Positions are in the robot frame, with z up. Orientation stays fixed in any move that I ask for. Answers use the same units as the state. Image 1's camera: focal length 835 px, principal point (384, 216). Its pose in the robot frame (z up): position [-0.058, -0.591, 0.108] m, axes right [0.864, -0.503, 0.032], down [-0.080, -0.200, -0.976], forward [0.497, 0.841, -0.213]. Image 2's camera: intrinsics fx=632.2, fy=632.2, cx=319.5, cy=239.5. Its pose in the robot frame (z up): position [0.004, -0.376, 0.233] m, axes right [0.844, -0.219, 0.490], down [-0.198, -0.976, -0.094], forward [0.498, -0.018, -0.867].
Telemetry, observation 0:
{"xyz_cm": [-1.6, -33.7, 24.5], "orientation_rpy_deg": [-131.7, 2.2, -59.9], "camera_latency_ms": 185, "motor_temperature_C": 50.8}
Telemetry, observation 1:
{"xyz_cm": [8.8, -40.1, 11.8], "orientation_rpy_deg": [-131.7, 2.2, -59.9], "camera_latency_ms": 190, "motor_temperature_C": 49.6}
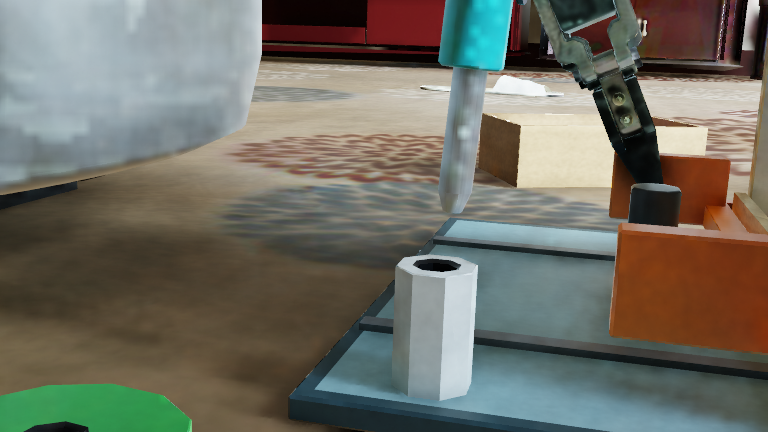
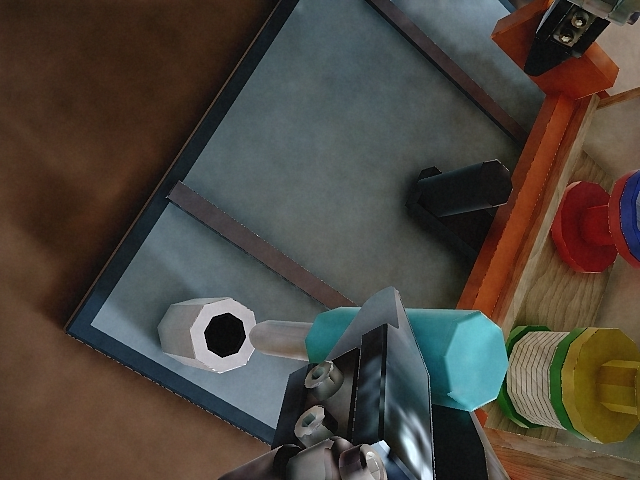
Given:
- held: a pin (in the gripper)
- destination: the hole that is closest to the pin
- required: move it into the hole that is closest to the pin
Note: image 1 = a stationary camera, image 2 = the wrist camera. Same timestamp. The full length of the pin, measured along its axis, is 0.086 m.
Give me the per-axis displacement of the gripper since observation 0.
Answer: [10.4, -6.4, -12.7]
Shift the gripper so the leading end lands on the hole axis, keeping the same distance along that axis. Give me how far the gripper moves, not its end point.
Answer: [-0.4, 0.1, 0.0]
